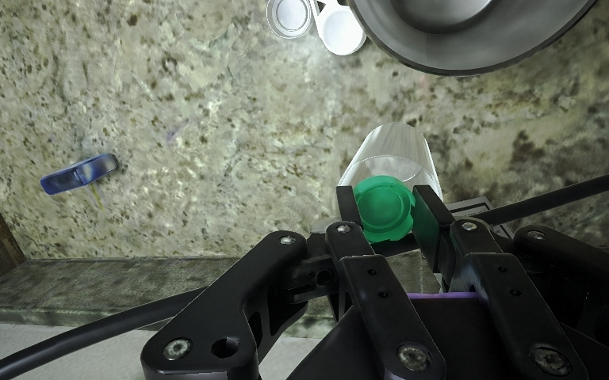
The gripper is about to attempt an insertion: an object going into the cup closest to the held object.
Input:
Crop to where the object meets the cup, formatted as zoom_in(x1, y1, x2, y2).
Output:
zoom_in(250, 90, 480, 320)
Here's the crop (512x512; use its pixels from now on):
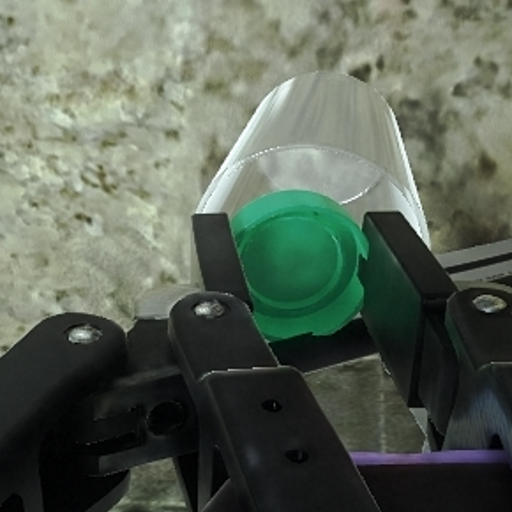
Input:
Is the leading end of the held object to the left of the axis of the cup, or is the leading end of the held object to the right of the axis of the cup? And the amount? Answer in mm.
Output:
3.4 mm left
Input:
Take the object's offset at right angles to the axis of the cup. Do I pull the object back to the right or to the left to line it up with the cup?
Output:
right
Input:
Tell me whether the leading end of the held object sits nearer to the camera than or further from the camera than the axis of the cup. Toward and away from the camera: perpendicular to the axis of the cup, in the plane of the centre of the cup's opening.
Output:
Nearer
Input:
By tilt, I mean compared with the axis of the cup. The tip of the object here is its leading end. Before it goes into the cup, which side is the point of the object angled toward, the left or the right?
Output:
It's angled toward the left.
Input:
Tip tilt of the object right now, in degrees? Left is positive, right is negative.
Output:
+13.9°
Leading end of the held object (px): (288, 256)
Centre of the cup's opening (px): (305, 254)
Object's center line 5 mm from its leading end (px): (293, 267)
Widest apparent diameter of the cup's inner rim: 228 px
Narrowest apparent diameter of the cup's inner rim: 198 px
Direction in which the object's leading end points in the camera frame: [0.01, -0.38, 0.92]
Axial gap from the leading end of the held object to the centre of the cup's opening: 16.3 mm
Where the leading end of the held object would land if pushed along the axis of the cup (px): (295, 223)
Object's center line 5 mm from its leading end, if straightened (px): (286, 268)
